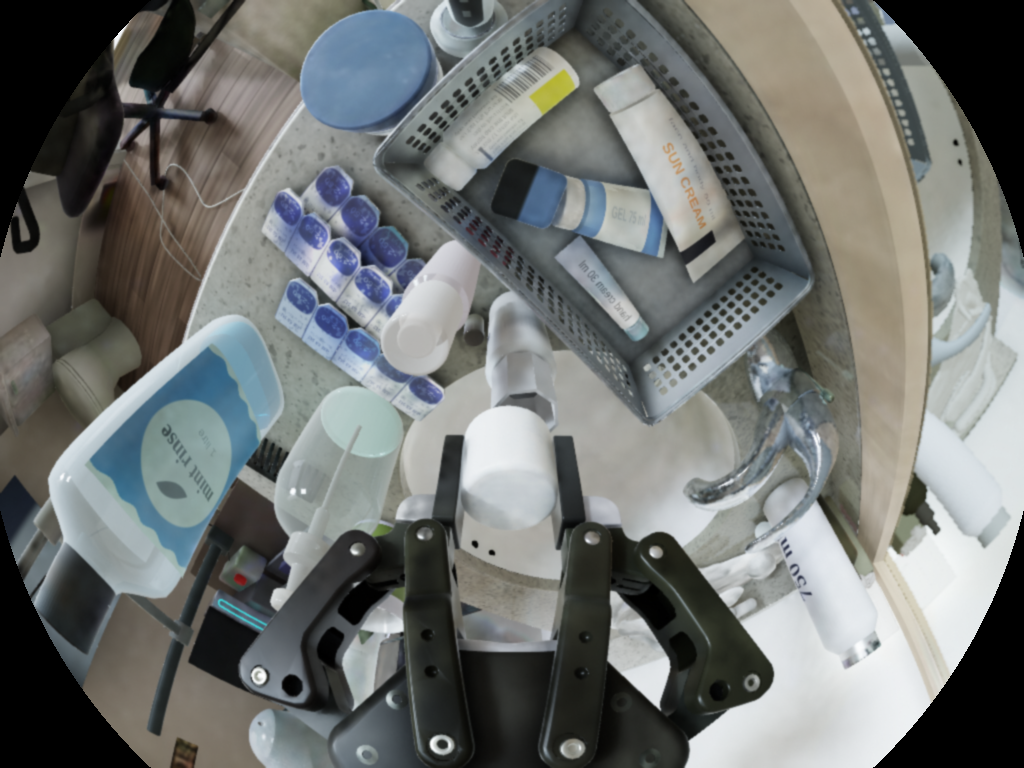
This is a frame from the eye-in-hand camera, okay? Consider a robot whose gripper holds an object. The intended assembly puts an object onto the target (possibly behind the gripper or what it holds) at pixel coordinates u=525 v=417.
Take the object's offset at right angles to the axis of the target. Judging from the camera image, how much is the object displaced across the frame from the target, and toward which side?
7.5 mm toward the left

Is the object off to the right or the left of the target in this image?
The left

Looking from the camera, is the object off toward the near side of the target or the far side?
Far side

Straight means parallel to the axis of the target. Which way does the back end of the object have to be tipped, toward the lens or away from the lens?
Away from the lens
